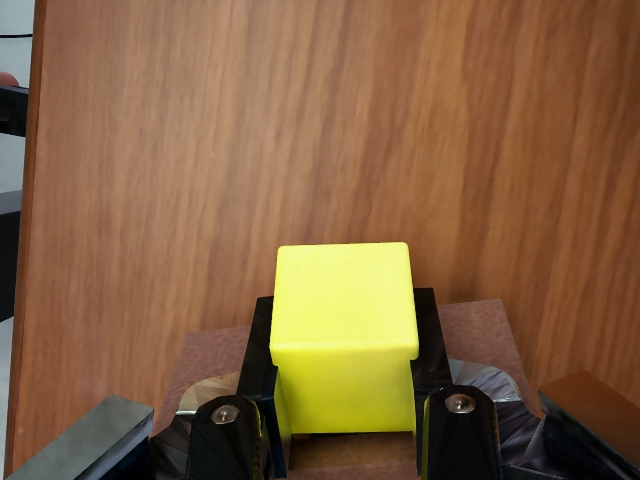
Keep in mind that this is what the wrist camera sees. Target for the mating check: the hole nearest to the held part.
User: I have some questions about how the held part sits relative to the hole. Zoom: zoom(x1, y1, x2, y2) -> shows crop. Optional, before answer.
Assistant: zoom(220, 170, 530, 480)
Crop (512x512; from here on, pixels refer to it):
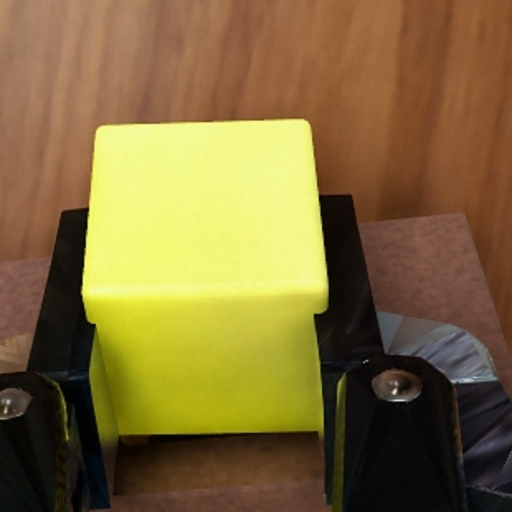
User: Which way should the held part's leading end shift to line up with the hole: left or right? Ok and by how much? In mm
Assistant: Right, 2 mm
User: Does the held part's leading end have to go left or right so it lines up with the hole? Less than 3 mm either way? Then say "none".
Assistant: none
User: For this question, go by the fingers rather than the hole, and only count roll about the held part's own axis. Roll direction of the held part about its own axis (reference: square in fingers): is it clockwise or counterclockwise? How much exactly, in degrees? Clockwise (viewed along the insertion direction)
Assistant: Clockwise, 0.4 degrees
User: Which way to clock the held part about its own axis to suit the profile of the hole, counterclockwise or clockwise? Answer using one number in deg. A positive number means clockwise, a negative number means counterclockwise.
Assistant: 0.0
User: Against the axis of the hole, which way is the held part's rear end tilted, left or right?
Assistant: Right
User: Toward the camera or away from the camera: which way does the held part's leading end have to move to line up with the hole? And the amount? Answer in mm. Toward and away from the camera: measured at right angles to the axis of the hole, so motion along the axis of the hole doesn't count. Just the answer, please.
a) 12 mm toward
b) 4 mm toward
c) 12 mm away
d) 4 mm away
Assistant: d
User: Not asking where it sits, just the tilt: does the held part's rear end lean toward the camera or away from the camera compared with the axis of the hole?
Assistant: Toward
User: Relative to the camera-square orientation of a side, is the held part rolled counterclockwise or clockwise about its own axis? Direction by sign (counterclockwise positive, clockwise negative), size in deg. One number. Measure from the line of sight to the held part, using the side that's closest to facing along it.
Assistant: -2.0
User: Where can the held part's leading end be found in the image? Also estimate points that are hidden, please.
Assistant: (214, 344)
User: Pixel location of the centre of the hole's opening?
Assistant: (232, 351)
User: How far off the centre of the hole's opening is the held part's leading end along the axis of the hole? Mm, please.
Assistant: 5 mm
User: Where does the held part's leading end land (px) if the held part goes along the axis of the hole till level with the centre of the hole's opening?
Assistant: (219, 371)
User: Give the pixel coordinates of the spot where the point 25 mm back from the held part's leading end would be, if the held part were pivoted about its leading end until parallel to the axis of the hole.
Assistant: (186, 200)
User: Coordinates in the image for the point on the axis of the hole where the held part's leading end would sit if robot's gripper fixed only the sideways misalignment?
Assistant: (227, 325)
